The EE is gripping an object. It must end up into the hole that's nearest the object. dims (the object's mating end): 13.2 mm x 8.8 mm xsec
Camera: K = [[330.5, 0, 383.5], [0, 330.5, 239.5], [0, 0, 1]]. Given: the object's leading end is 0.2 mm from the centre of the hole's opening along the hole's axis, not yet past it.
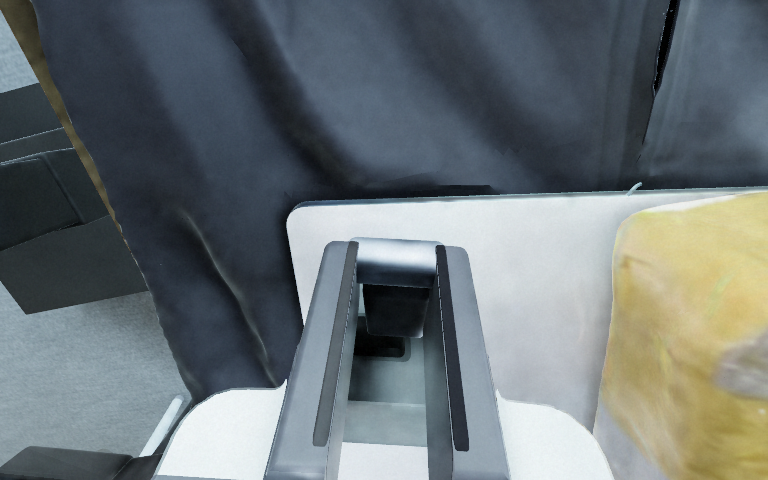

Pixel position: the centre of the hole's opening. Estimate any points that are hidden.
(373, 335)
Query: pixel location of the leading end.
(395, 322)
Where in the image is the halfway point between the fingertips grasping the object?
(393, 276)
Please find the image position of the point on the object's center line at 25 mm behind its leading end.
(397, 250)
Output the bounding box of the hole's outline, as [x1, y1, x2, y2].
[338, 315, 405, 357]
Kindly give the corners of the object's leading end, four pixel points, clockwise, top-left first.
(369, 305), (423, 308), (423, 340), (366, 337)
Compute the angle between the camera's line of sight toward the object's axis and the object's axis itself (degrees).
31°
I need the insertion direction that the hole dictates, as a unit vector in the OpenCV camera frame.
[0.01, 0.72, 0.69]
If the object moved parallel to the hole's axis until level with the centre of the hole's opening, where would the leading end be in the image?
(395, 322)
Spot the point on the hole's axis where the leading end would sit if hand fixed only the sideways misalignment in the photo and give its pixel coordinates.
(373, 335)
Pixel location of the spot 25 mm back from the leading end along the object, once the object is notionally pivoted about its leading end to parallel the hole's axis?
(397, 247)
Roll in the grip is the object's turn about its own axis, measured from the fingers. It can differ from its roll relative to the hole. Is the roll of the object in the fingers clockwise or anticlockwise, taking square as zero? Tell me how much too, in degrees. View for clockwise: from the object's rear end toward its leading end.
clockwise, 1°
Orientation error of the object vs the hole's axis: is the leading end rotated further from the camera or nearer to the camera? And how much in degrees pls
further, 2°
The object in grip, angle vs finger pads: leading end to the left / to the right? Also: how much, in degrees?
right, 3°
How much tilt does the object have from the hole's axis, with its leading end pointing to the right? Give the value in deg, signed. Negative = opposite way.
0
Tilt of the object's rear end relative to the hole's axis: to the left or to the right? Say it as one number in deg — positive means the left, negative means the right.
0
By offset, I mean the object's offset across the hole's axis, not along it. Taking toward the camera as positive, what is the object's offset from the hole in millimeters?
-3.3 mm
